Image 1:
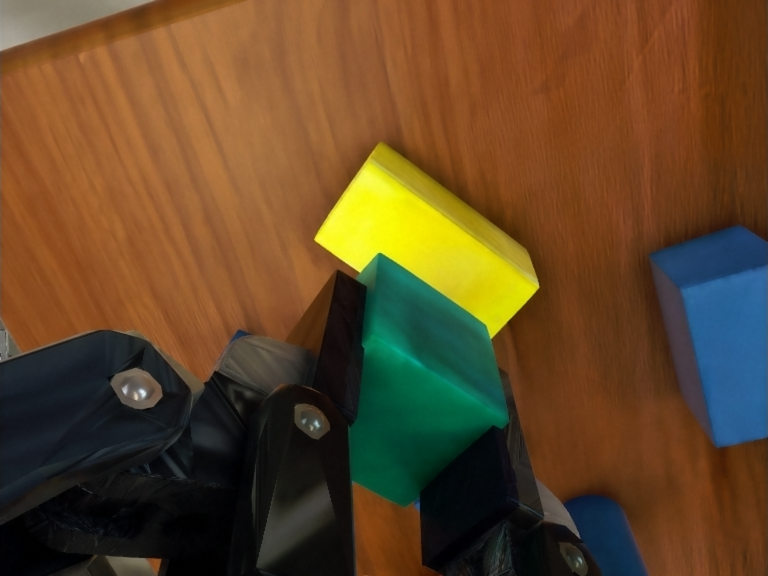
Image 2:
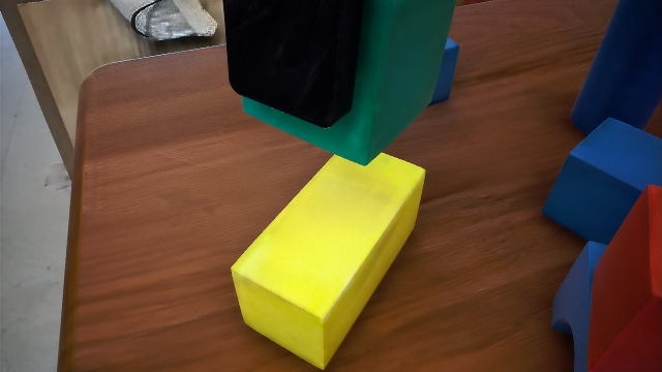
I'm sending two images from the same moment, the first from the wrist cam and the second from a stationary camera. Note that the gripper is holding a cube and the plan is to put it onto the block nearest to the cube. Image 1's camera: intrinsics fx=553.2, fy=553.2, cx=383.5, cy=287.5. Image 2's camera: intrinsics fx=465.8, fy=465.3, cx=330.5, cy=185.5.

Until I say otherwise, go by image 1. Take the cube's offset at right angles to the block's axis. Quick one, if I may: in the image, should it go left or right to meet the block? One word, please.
right

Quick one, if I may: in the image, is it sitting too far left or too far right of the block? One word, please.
left

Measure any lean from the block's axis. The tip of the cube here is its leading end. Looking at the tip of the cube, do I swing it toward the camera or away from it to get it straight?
Away

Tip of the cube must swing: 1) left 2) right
2

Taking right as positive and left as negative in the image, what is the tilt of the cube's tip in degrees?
-4°

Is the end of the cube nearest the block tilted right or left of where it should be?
left

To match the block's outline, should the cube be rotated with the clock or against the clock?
against
